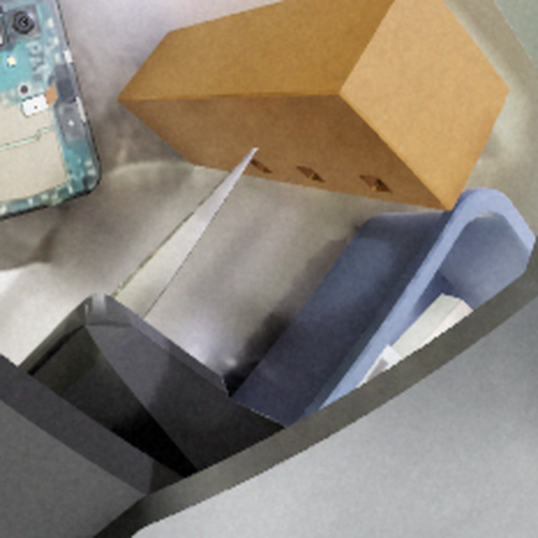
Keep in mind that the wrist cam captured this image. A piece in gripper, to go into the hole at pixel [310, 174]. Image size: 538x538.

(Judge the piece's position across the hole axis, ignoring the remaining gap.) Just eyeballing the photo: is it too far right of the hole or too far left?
It's too far left.
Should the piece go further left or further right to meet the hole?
right
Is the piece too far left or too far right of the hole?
left
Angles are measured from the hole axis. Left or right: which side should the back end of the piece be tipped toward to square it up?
Right
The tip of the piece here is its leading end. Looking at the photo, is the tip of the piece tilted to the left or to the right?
To the right.
